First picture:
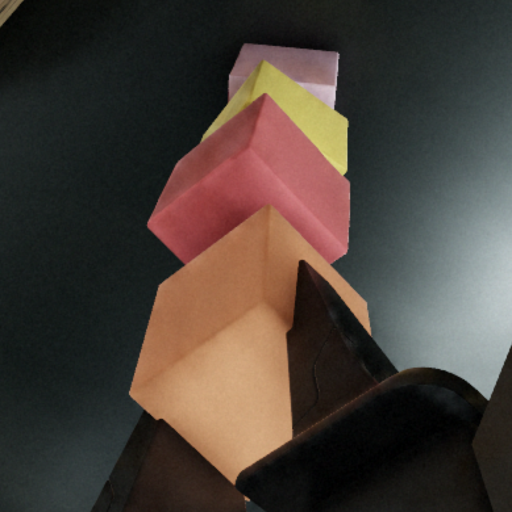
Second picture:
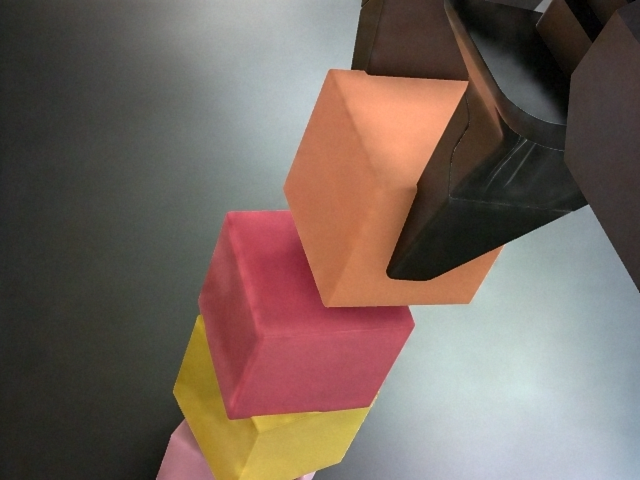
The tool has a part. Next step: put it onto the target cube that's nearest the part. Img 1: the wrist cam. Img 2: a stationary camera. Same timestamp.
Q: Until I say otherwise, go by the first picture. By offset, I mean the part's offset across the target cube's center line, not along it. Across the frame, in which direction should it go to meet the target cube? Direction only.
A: left

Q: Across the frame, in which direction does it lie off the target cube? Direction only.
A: right

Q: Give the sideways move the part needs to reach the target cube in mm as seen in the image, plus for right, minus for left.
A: -6.7 mm

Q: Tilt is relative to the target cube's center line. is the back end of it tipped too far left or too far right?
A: right

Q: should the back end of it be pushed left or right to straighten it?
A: left

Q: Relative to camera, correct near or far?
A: Near

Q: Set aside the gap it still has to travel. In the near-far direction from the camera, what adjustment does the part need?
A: Move it nearer the camera.
